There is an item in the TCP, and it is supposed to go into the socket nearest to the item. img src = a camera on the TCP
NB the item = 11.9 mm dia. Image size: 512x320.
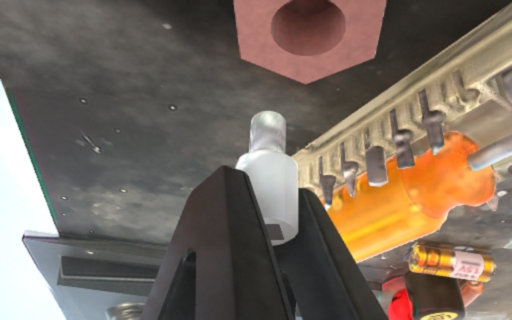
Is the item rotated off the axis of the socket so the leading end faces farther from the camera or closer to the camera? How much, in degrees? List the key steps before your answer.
If it were straight, the item would be seen about 52° from end-on
It's seen about 51° from end-on
Its back end leans 52 - 51 = 1° closer to the camera, so its leading end points farther from the camera
Answer: 1 degree farther

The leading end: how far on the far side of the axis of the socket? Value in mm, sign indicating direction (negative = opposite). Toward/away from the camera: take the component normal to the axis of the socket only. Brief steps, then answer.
Leading end at (268, 121), socket at (308, 28)
Gap along the axis ≈ 25.2 mm
Pushed straight in, it lands at (272, 35)
Its miss has a component of 6.8 px farther from the camera
Scale that way ≈ 3.37 px/mm
Offset = 6.8 / 3.37 = 2.0 mm
Answer: +2.0
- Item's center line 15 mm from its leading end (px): (265, 184)
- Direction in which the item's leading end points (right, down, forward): [0.05, -0.83, 0.56]
